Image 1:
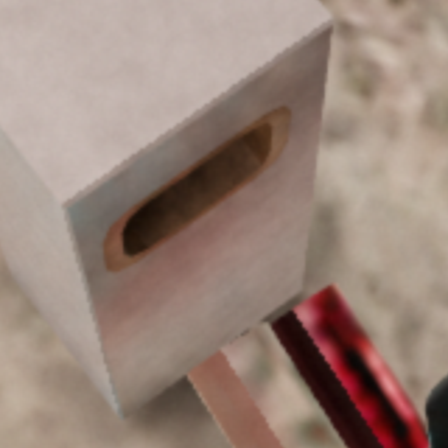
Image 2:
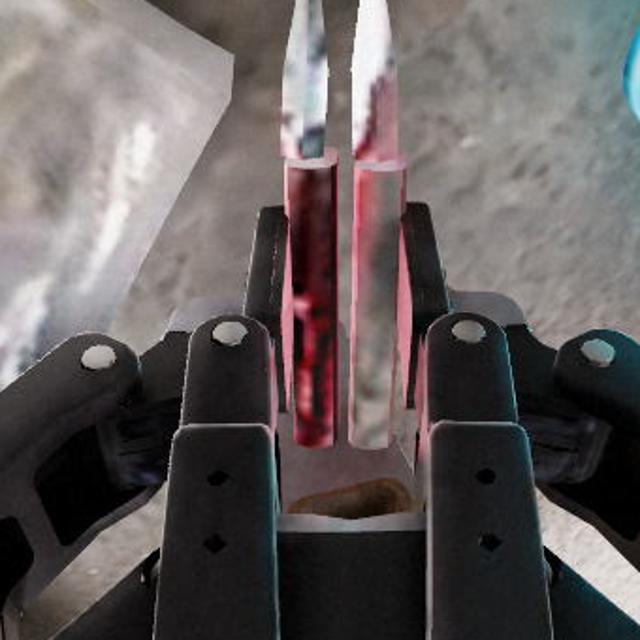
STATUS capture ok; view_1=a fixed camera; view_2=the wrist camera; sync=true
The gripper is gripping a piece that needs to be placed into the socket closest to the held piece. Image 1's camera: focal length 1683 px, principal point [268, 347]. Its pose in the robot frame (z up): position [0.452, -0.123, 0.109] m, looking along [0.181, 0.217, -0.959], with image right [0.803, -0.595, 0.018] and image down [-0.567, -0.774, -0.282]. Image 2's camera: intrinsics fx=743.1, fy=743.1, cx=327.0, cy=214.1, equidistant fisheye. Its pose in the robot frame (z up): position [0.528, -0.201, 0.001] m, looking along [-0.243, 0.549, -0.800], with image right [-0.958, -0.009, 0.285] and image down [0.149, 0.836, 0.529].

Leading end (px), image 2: [343, 430]
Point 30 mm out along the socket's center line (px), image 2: [356, 438]
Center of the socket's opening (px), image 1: [197, 191]
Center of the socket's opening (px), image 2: [354, 519]
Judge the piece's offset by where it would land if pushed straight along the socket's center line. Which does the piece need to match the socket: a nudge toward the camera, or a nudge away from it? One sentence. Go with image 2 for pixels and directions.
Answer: It needs a nudge toward the camera.
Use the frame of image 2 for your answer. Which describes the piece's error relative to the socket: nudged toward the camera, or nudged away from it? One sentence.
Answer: It's nudged away from the camera.
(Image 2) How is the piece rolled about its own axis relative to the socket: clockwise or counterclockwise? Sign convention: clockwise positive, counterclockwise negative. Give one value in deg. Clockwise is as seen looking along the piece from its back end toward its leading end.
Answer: +18
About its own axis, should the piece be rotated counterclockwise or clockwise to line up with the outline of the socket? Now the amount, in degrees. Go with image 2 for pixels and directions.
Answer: Counterclockwise, 18°
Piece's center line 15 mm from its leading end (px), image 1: [321, 423]
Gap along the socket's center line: 15.6 mm
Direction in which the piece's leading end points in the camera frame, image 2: [0.00, 0.93, 0.37]
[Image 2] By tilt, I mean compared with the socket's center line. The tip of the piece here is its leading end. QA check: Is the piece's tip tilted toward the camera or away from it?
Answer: The tip is tilted 12° toward the camera.
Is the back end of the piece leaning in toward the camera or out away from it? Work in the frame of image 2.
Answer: away
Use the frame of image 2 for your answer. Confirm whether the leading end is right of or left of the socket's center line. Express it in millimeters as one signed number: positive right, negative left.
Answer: -2.8
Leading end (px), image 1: [260, 327]
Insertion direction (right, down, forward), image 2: [0.01, 0.83, 0.55]
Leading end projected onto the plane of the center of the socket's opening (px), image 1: [189, 238]
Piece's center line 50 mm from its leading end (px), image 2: [346, 224]
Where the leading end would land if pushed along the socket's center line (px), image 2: [343, 471]
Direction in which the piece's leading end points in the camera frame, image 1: [-0.54, -0.84, 0.03]
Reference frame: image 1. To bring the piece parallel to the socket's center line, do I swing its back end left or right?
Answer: Right
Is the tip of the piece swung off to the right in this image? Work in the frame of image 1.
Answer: Yes.
